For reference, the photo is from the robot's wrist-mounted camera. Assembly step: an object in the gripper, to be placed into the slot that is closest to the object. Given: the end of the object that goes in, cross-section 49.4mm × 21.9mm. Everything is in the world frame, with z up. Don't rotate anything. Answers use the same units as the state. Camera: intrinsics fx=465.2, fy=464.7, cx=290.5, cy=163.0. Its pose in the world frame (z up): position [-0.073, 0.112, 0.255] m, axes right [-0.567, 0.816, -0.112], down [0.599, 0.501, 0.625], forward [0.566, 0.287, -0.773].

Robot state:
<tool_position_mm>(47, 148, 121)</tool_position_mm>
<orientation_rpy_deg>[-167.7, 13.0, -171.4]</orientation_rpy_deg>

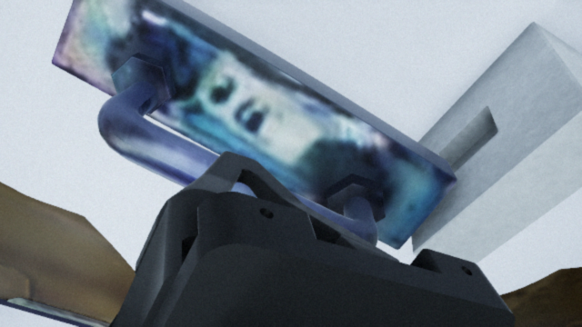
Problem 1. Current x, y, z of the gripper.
(47, 148, 121)
